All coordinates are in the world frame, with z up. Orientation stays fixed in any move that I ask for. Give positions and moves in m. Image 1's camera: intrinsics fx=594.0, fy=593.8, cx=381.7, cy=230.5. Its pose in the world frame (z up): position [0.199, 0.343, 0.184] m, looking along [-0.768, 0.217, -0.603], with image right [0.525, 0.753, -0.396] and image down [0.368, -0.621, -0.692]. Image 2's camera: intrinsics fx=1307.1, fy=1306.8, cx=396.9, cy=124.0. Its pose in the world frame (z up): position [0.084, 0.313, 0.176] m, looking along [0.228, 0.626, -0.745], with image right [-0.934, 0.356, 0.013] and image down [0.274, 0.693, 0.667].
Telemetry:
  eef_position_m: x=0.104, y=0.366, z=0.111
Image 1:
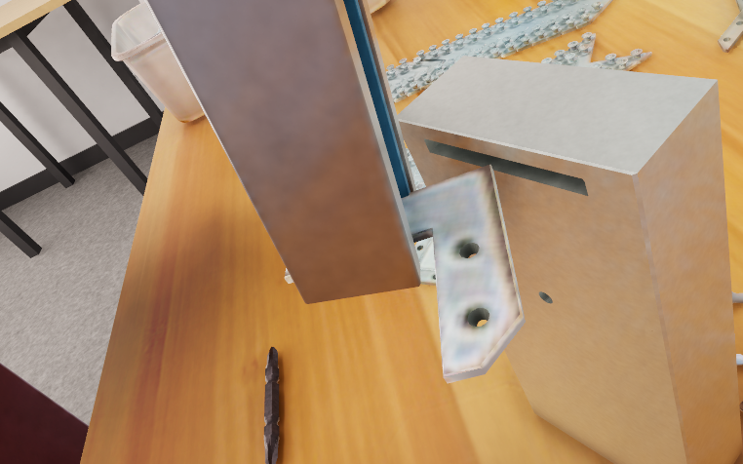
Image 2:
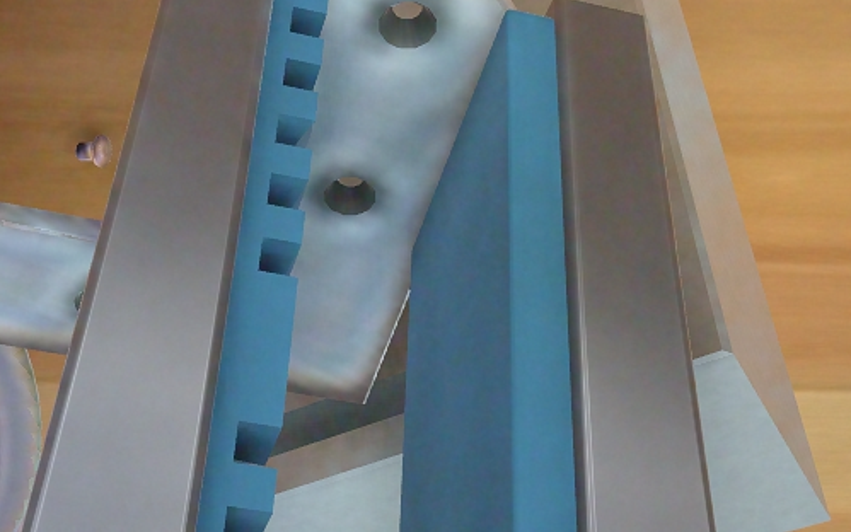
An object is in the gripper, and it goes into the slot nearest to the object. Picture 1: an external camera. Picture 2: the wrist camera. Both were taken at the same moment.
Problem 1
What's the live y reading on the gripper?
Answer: 0.366 m
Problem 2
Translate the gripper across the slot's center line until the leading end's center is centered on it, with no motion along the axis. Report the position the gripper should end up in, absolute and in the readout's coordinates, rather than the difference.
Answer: x=0.104, y=0.366, z=0.111
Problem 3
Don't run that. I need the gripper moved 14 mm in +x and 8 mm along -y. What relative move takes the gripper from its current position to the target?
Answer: x=0.014, y=-0.008, z=0.000
